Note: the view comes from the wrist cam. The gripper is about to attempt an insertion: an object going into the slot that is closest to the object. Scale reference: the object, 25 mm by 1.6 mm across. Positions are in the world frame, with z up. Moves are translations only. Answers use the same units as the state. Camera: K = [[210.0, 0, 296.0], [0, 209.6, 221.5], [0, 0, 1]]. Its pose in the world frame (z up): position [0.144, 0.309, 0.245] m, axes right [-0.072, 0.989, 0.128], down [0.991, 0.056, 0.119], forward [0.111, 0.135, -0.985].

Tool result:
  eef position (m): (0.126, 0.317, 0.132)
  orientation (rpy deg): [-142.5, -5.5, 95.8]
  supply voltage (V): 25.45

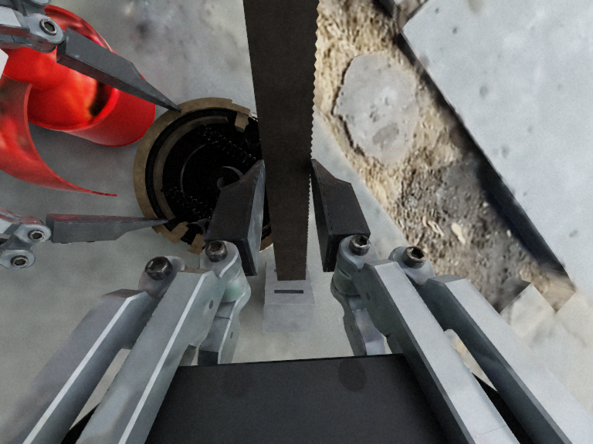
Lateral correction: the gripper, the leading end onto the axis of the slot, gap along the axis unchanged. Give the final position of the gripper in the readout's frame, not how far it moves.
(0.125, 0.317, 0.130)
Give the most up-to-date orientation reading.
[-142.5, -5.5, 95.8]
